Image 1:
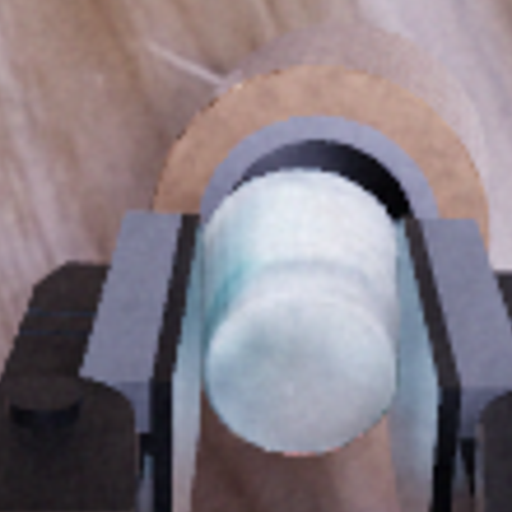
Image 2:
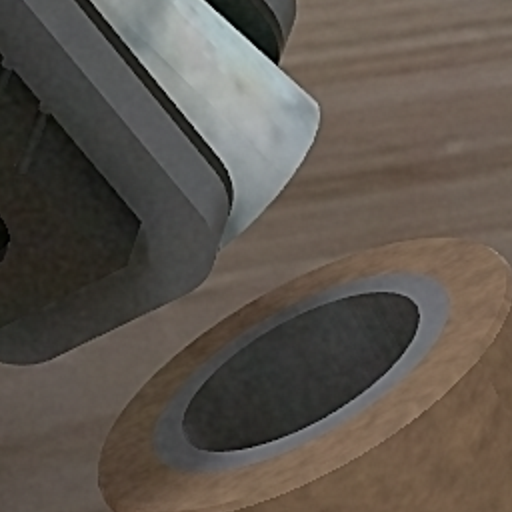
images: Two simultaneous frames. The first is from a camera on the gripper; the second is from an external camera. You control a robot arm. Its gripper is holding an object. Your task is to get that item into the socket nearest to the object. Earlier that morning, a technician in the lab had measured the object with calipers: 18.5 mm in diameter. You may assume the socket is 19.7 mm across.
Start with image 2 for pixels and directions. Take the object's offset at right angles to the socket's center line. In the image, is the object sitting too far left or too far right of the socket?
Right
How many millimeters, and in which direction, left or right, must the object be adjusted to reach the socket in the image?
1.6 mm, left
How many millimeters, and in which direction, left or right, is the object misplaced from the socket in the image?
1.6 mm, right
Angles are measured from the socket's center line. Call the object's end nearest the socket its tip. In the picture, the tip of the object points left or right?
right
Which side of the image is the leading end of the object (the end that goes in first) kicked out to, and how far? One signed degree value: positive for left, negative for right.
-14.5°
